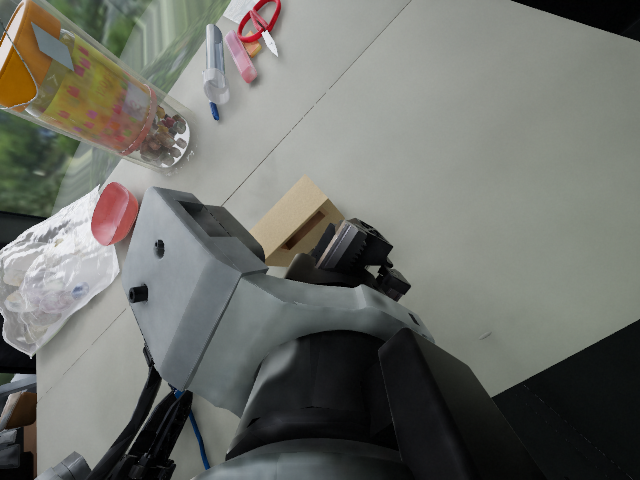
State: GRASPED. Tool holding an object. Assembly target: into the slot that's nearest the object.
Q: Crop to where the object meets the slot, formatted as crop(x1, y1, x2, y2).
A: crop(260, 150, 400, 290)
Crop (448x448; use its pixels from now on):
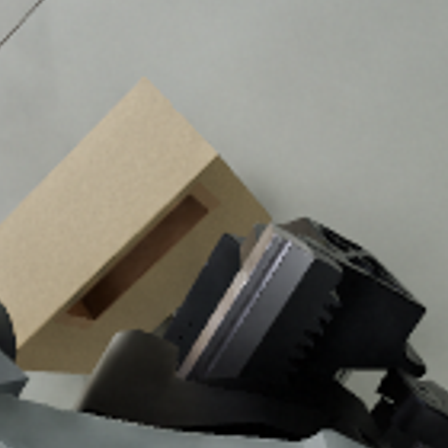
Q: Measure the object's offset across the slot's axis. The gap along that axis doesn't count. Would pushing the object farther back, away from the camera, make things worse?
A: No
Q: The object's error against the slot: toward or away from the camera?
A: Toward
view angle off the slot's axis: 63.7°
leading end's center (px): (189, 318)
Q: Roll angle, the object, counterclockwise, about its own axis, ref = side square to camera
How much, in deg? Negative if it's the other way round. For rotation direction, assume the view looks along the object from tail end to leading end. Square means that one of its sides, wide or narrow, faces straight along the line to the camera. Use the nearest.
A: +20.5
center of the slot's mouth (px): (139, 261)
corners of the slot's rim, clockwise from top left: (65, 313), (189, 193), (210, 210), (95, 320)
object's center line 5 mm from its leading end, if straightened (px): (199, 331)
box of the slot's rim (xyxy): [65, 193, 210, 320]
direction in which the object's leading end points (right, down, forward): [-0.71, -0.56, 0.42]
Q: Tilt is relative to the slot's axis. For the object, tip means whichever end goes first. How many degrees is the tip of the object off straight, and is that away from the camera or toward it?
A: 5.1°, away from the camera
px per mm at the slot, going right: 3.0
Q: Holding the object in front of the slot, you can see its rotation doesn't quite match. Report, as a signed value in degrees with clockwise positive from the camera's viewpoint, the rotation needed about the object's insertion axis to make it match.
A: +12.9 degrees
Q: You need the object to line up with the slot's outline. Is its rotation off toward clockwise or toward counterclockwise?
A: It's off toward counterclockwise.
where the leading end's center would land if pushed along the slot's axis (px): (125, 238)
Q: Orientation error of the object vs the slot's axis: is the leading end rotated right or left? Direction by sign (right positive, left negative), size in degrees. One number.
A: -11.3
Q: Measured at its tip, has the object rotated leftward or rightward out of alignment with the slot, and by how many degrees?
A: Leftward, 11.3°
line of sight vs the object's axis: 66.5°
